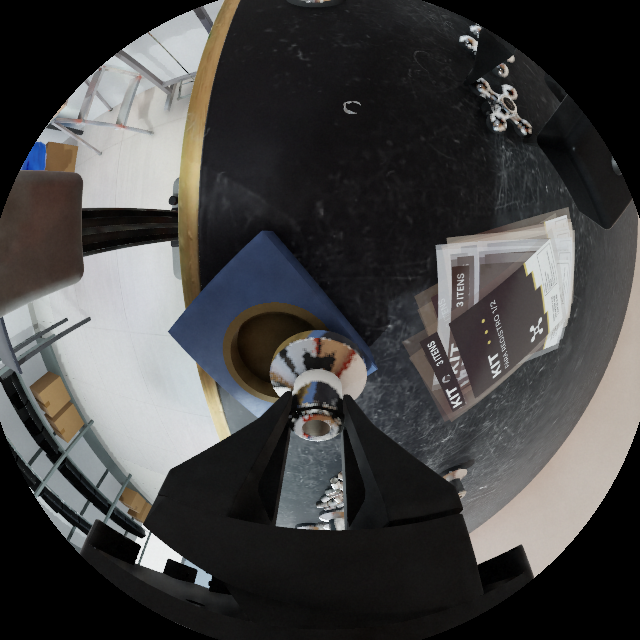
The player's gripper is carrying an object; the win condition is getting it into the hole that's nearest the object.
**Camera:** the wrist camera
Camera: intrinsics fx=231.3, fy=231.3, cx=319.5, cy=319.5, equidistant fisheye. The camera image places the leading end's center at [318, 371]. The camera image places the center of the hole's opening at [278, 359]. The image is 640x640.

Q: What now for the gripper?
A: Tilt the object's tail end 5° towards the camera, pivoting on its leading end. Shift the object 25 mm left. Then push it straight in.
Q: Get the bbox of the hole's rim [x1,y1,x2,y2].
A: [230, 311, 328, 398]
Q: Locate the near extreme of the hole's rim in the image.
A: [283, 312]
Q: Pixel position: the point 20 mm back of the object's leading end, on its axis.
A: [317, 394]
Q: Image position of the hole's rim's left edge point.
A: [230, 351]
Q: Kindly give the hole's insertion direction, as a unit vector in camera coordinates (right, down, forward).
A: [-0.01, -0.36, 0.93]
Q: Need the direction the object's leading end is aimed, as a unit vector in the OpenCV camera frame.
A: [0.02, -0.44, 0.90]
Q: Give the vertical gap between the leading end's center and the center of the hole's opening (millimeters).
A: 6
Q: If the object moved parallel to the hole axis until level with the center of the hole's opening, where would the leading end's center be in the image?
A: [318, 366]
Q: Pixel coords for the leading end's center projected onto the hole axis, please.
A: [276, 364]
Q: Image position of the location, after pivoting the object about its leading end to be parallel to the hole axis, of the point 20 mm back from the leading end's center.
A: [318, 392]
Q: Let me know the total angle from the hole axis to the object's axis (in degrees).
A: 5
